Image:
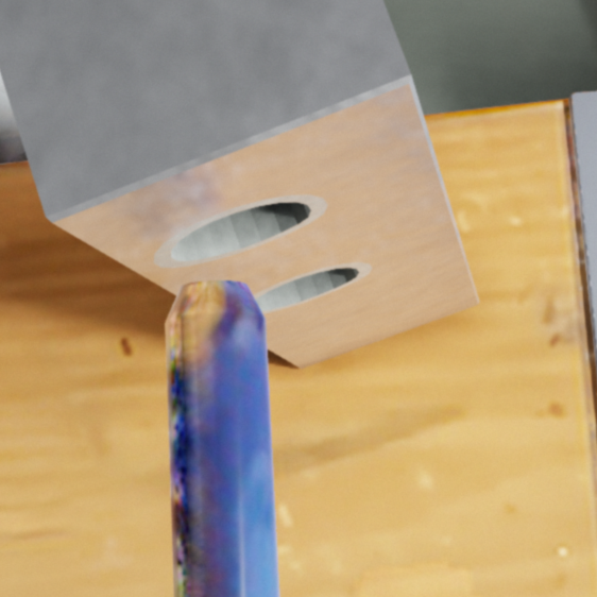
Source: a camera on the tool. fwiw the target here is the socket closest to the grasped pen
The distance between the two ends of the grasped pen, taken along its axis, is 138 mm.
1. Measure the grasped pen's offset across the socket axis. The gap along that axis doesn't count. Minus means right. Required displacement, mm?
-5 mm
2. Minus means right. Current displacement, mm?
5 mm
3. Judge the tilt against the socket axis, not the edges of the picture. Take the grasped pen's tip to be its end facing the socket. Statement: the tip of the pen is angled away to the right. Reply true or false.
true
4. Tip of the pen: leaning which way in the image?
Right
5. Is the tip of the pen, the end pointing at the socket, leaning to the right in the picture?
Yes
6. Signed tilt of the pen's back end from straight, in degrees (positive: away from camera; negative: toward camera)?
+4°
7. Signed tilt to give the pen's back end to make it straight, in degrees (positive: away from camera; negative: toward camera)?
-4°
